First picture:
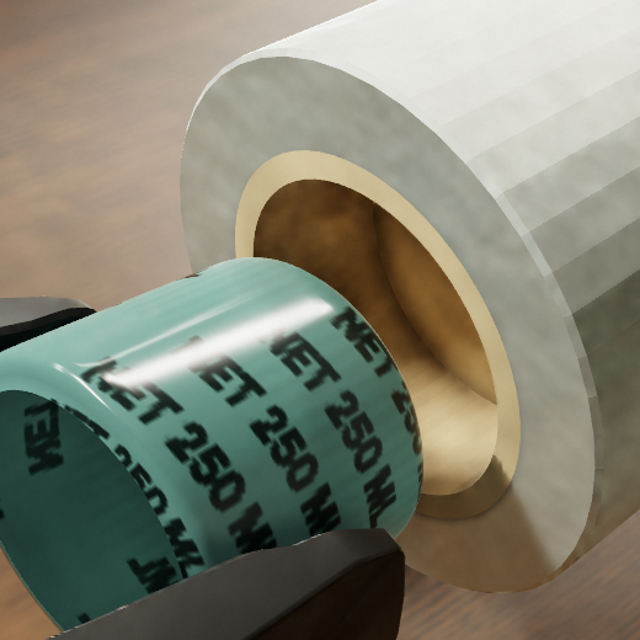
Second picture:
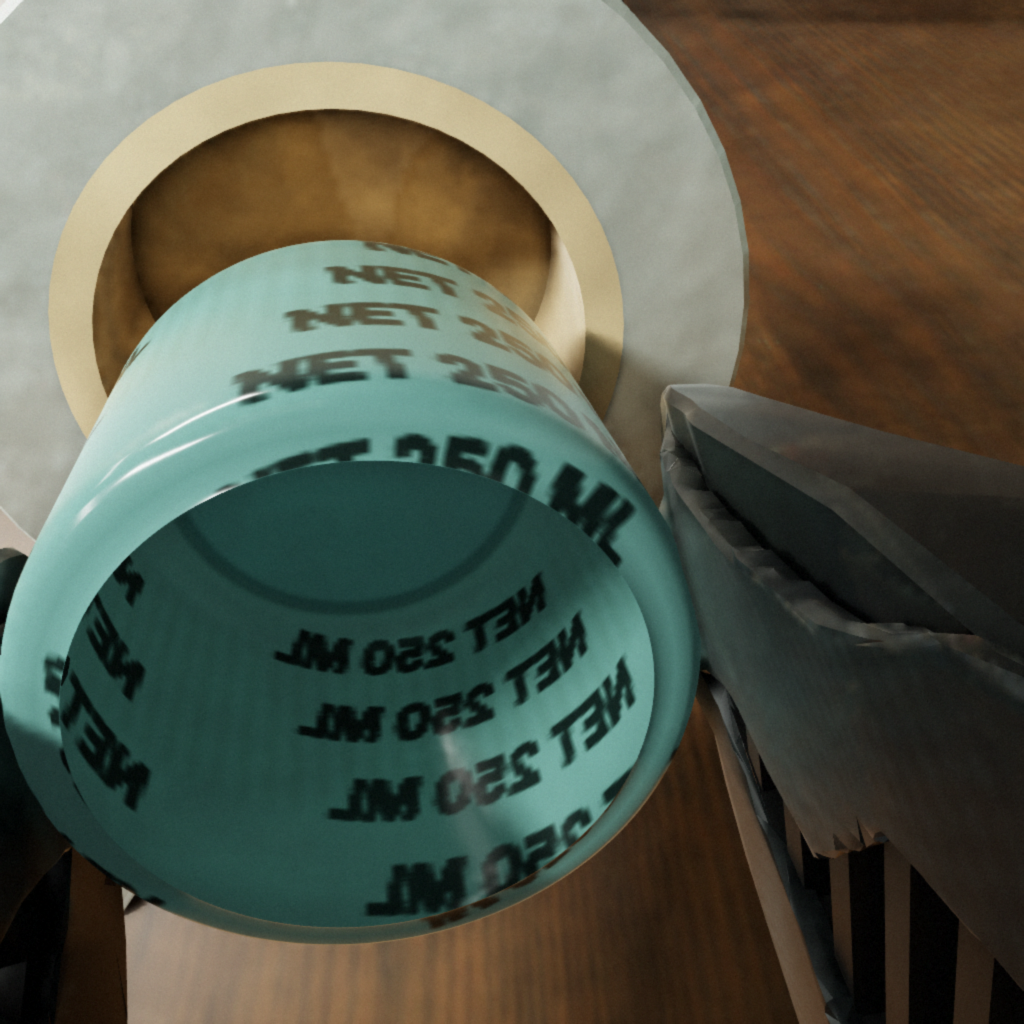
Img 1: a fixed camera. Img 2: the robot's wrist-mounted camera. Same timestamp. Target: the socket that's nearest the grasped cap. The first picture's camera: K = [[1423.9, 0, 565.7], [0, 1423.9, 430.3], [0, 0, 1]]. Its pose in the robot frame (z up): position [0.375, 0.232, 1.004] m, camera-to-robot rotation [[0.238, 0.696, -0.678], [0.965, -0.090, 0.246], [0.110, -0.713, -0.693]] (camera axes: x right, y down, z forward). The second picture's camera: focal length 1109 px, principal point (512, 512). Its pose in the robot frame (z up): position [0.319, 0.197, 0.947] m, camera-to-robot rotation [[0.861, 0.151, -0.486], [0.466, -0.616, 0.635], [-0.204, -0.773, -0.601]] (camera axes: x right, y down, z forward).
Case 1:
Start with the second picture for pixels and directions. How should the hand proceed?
Tilt the grasped cap's tail end 7° away from the camera, pivoting on its leading end. Shift the grasped cap 4.4 mm towards the camera. Then guide it straight in.
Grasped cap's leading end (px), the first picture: (313, 401)
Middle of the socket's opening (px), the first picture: (369, 344)
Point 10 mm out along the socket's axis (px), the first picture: (291, 390)
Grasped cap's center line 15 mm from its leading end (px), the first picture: (197, 468)
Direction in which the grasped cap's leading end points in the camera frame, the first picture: [0.58, -0.43, 0.69]
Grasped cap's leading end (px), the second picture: (351, 457)
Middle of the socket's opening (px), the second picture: (346, 355)
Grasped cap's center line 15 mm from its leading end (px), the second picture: (359, 572)
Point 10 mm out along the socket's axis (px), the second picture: (346, 429)
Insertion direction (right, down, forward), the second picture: [-0.12, -0.59, 0.80]
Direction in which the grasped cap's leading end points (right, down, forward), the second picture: [-0.16, -0.48, 0.86]
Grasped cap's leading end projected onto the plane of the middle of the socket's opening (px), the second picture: (350, 408)
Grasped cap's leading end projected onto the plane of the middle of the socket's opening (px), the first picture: (361, 371)
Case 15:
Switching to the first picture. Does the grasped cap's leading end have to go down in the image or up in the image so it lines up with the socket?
Up
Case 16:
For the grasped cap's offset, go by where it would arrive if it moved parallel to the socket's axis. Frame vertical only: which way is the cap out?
Toward the bottom
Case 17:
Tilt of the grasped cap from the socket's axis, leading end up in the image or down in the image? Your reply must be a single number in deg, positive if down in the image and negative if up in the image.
1
